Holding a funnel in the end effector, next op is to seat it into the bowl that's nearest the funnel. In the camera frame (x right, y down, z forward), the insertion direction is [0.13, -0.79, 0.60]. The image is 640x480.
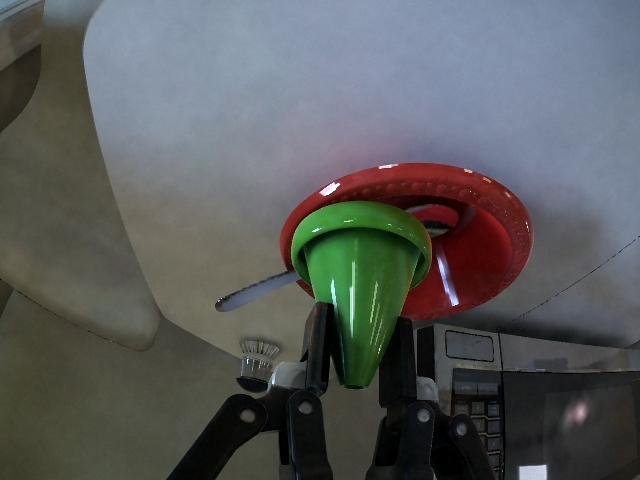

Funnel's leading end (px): (361, 248)
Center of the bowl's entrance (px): (407, 273)
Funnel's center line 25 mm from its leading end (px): (360, 291)
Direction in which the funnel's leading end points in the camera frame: [0.11, -0.79, 0.61]
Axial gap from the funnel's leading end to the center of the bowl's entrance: 2 mm
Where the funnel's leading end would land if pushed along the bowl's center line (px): (362, 245)
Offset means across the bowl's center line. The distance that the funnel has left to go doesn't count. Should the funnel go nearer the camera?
No
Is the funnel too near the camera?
Yes
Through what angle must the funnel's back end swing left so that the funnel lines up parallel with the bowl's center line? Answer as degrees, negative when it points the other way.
+1
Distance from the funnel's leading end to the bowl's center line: 37 mm
